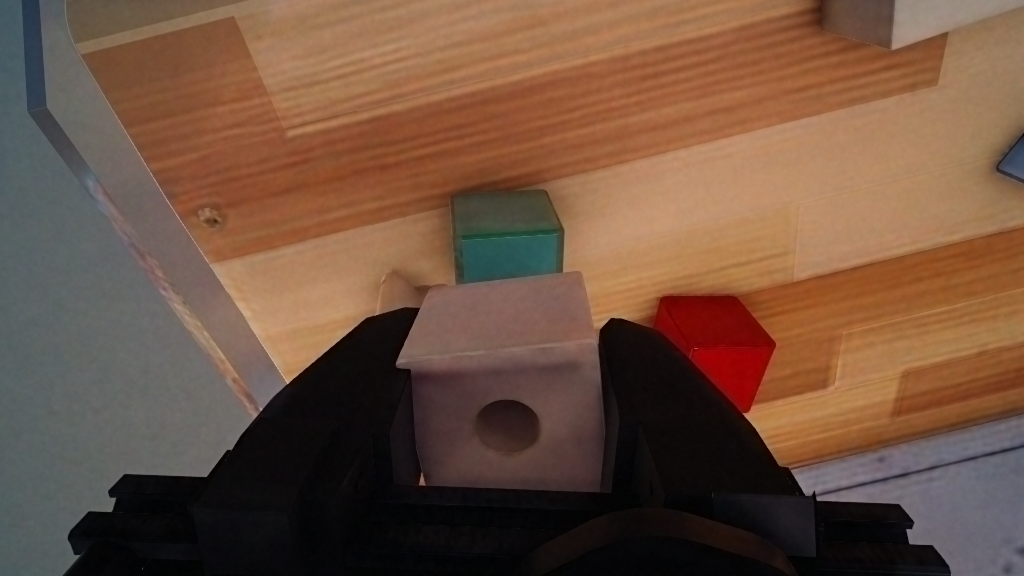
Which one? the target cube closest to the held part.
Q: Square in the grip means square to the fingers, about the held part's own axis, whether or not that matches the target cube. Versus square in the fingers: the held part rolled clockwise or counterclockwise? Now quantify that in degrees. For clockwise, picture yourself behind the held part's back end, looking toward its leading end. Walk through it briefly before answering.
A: Across its leading end, its midline runs from (440, 351) to (588, 335)
Square in the fingers, that would run from (439, 341) to (588, 346)
So it's rolled about 9° counterclockwise
So: 9° counterclockwise
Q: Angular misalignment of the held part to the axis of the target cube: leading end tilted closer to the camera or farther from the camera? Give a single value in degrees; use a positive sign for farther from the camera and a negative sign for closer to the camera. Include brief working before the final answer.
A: Leading end at (514, 343)
20 mm back along its center line: (510, 400)
If it were straight, that would be at (528, 415)
The difference has a component of 15.4 px closer to the camera
At about 4.21 px/mm, that's 15.4 / 4.21 = 3.7 mm
Its back end leans asin(3.7 / 20) = 11° that way, so its leading end points farther from the camera
So: 11
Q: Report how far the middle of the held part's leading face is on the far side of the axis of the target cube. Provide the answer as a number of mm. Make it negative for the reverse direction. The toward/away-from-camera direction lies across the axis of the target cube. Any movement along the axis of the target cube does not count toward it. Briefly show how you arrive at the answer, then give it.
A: Leading end at (514, 343), target cube at (510, 282)
Gap along the axis ≈ 38.2 mm
Pushed straight on, it lands at (496, 252)
Its miss has a component of 32.2 px closer to the camera
Scale that way ≈ 3.24 px/mm
Offset = 32.2 / 3.24 = 9.9 mm
So: -9.9
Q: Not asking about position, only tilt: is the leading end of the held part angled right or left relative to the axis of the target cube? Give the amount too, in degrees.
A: 7° right
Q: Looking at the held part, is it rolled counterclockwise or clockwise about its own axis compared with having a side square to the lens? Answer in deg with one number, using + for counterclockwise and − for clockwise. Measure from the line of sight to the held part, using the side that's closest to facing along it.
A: 11
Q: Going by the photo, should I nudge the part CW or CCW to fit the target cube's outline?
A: Nudge it 7° CW.
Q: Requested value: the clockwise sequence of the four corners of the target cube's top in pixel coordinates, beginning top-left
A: (452, 237), (565, 230), (561, 322), (460, 330)
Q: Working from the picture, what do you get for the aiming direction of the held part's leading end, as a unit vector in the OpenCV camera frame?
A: [0.04, -0.40, 0.92]
